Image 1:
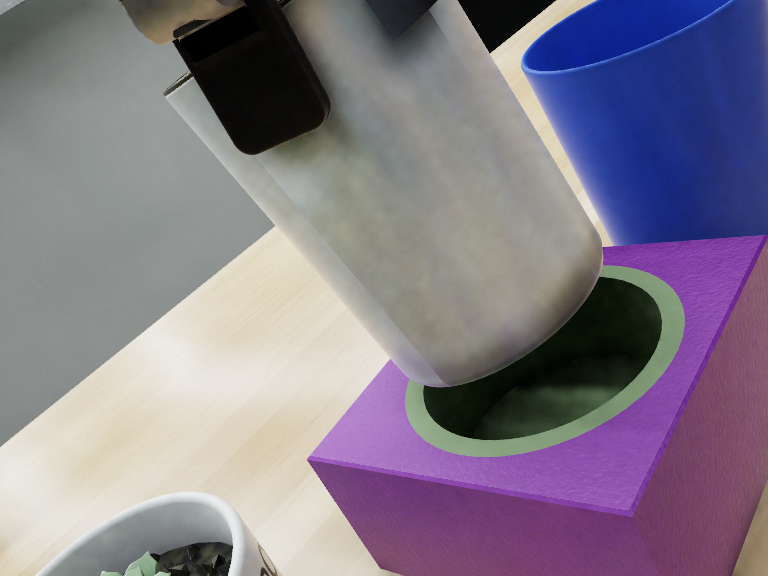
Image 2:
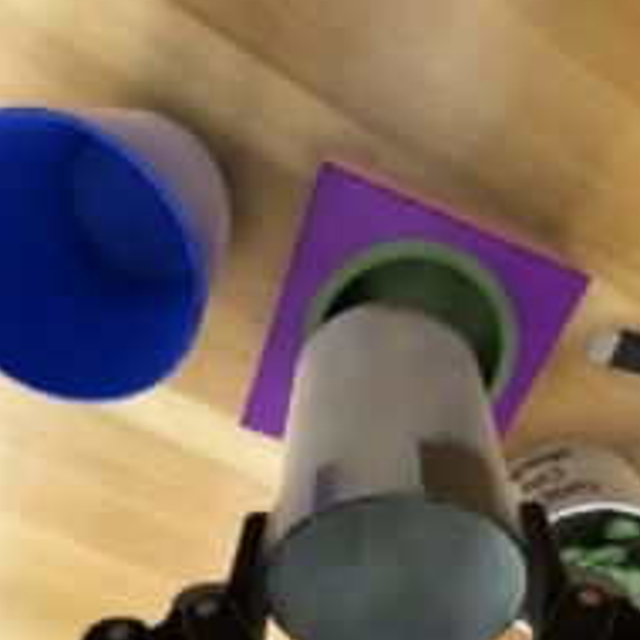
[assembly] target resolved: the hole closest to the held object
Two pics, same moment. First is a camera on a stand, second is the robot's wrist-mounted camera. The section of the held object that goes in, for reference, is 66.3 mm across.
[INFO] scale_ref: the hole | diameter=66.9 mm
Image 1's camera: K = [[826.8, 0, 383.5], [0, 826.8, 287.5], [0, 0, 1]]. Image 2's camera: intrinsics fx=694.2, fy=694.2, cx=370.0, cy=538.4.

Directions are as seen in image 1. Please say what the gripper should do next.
Tilt the held object's rear end 9° to the right and 3° toward the viewer, pivoting on its leading end. Move the held object 3 mm to the right and 10 mm toward the viewer. Then push it straight in.
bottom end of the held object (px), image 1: [502, 308]
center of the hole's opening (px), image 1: [536, 350]
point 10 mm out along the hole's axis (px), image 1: [522, 321]
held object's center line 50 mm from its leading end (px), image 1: [397, 164]
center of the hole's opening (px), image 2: [409, 353]
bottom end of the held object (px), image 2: [386, 382]
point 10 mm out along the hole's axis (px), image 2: [410, 363]
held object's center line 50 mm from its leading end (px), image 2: [390, 473]
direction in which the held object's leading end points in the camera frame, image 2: [-0.01, -0.72, 0.70]
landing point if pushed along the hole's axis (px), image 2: [386, 370]
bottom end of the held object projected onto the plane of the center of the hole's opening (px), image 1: [516, 337]

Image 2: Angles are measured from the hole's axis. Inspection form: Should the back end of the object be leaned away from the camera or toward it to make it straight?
The back end should be leaned 10° toward the camera.

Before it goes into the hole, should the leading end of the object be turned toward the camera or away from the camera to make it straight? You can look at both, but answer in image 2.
away
